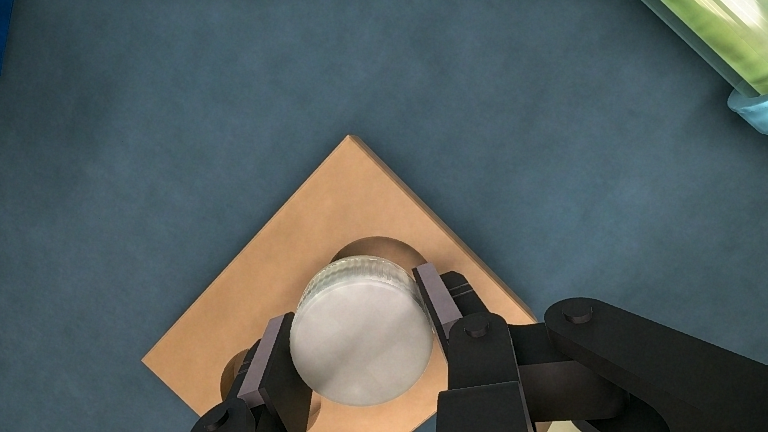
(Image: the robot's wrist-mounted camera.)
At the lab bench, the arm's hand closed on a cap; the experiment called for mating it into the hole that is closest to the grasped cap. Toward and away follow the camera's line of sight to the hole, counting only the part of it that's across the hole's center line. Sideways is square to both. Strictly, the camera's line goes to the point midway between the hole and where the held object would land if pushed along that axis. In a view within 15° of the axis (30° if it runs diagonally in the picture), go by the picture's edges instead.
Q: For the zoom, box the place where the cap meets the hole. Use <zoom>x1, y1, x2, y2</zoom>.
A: <zoom>240, 180, 480, 420</zoom>
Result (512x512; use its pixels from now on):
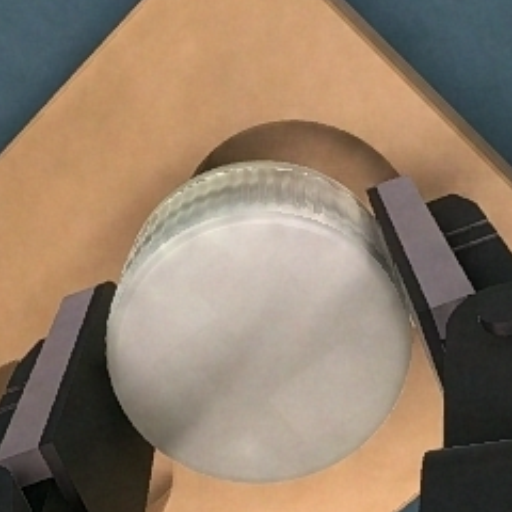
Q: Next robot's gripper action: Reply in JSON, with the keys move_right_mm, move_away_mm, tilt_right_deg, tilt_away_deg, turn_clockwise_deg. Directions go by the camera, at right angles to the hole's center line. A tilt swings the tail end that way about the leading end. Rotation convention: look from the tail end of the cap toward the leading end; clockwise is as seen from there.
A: {"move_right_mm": 2.4, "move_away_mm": -1.0, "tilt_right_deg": -10, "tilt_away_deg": 2, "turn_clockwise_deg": 0}
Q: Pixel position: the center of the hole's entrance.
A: (296, 240)
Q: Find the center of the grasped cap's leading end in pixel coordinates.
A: (261, 288)
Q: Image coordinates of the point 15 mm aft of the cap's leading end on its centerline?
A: (260, 340)
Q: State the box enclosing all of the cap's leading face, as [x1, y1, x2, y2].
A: [126, 160, 395, 408]
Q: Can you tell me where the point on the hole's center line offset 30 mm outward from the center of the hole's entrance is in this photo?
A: (267, 320)
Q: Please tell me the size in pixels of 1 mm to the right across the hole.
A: 5.7
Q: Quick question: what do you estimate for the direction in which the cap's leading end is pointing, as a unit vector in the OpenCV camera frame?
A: [-0.05, -0.20, 0.98]
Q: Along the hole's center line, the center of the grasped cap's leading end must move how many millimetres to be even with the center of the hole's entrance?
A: 19.9 mm
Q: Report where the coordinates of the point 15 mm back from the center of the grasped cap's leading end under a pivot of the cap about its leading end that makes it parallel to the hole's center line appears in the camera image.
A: (241, 336)
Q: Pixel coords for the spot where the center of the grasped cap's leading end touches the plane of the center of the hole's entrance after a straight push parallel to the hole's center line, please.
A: (282, 240)
